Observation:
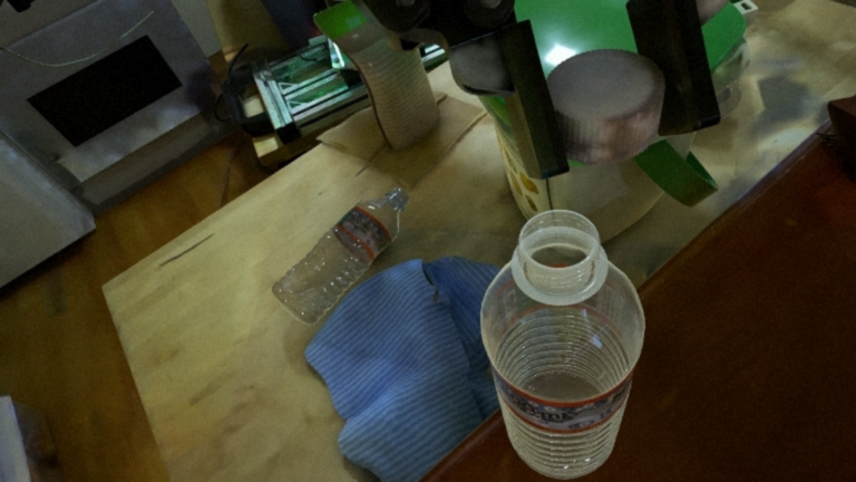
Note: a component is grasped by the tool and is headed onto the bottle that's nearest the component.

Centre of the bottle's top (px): [558, 239]
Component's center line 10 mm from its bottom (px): [601, 97]
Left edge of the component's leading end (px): [543, 127]
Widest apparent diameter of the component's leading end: 115 px
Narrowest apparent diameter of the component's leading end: 75 px
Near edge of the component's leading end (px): [598, 166]
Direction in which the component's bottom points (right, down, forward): [0.21, 0.57, 0.79]
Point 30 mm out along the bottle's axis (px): [557, 174]
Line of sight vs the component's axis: 47°
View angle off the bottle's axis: 36°
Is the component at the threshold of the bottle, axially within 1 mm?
No
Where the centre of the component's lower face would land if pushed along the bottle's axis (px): [593, 204]
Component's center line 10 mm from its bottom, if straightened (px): [601, 97]
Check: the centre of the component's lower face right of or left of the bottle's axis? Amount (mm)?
Right, 10.4 mm
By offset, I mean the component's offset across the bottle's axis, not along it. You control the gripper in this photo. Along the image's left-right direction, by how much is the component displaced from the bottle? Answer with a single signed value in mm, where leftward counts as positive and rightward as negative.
-10.4 mm
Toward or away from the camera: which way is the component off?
Away from the camera
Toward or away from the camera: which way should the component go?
Toward the camera
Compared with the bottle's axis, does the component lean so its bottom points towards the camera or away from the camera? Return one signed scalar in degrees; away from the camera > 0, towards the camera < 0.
+1
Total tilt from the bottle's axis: 1°
